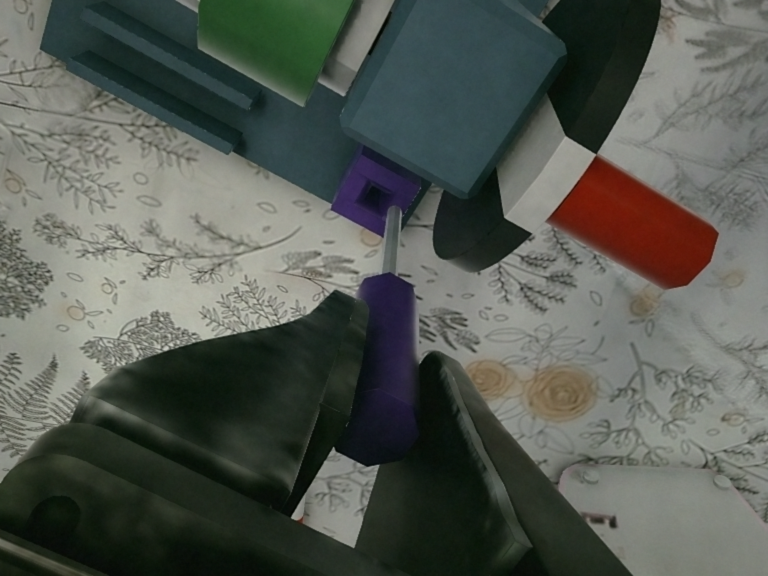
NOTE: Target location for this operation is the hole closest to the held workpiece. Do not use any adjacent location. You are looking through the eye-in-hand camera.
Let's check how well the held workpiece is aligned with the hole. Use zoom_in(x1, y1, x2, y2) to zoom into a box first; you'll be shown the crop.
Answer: zoom_in(300, 140, 430, 270)
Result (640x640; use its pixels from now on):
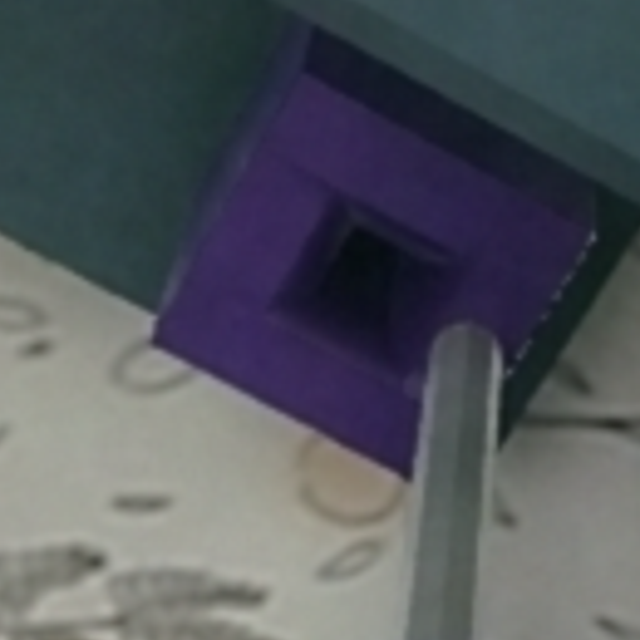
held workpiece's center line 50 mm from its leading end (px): (443, 570)
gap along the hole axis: 0.0050 m
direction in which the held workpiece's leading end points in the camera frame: [0.04, -0.39, 0.92]
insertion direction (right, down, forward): [0.05, -0.50, 0.86]

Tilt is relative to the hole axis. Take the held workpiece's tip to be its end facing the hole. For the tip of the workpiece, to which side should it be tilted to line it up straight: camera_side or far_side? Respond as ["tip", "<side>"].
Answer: ["tip", "camera_side"]

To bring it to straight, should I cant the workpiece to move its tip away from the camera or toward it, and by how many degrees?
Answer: Tip toward the camera, 7°
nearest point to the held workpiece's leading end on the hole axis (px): (364, 315)
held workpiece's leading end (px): (466, 348)

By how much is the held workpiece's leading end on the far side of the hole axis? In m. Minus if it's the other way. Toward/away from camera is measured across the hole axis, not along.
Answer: 0.0015

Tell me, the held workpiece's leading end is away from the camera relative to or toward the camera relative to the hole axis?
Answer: away
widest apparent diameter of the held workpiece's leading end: 62 px
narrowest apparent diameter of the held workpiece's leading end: 60 px
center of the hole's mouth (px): (369, 290)
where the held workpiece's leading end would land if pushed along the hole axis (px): (469, 322)
